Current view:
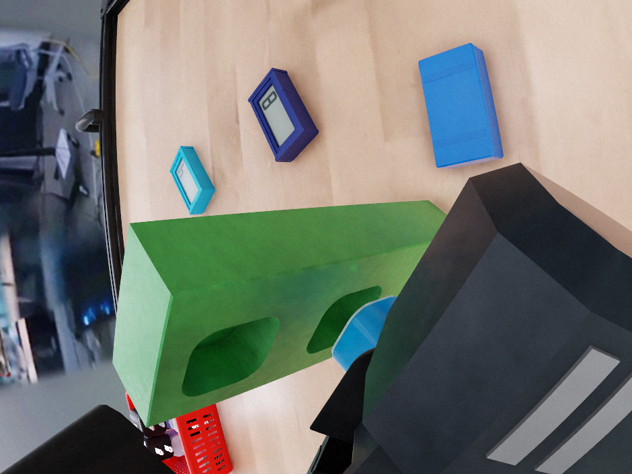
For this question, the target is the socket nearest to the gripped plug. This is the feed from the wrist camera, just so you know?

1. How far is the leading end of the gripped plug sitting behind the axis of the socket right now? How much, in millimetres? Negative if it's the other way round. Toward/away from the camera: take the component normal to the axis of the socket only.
-12

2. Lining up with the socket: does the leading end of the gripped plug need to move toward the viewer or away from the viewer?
Away

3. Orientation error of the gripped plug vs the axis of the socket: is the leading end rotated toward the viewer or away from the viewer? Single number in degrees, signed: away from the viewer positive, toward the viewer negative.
-1

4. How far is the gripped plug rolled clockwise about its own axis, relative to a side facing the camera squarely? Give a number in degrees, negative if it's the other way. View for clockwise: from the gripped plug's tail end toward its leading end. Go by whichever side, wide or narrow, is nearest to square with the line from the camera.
-36

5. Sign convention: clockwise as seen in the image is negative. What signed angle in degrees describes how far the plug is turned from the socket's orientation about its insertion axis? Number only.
-2

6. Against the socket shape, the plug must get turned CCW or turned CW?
CCW

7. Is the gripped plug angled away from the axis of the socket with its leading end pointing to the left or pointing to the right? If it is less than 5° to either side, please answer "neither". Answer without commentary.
neither

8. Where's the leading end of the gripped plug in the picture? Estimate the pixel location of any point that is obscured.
[361, 323]

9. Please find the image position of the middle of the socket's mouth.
[345, 320]

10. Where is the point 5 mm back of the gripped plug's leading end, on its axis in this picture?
[370, 331]

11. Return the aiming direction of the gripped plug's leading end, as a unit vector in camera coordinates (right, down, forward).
[-0.66, -0.60, 0.46]

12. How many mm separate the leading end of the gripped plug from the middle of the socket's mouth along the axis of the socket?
11 mm

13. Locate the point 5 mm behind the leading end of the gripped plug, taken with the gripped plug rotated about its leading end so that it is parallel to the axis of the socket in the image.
[369, 331]

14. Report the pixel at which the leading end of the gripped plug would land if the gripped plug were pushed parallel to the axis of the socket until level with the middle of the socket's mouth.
[344, 305]

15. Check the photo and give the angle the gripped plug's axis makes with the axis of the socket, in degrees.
2
